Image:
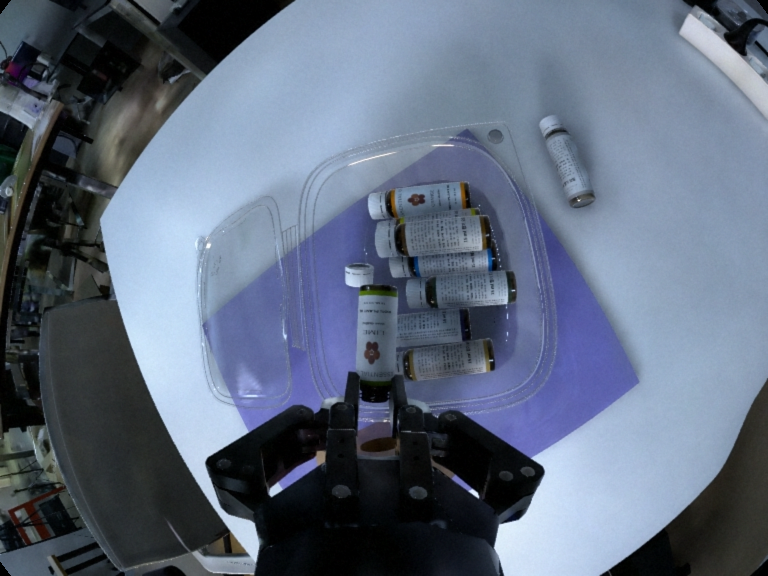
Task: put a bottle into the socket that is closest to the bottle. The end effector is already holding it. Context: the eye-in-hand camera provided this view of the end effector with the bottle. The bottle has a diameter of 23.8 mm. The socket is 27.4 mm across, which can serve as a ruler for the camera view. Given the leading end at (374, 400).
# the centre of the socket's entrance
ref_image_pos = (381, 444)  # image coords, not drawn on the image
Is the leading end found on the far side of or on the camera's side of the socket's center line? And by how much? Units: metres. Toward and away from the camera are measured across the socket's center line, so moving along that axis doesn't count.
far side, 0.0041 m

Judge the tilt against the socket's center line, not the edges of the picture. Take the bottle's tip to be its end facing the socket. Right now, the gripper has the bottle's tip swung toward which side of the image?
Left

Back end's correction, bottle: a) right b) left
b

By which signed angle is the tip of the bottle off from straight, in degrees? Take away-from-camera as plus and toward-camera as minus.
+3°

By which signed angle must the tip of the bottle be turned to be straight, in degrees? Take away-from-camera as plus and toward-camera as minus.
-3°
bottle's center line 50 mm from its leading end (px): (377, 319)
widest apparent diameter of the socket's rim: 45 px
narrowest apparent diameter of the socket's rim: 14 px
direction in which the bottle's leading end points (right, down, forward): [-0.04, 0.99, -0.12]
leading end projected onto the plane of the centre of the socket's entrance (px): (381, 442)
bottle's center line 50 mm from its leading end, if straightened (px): (361, 320)
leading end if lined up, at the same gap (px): (374, 401)
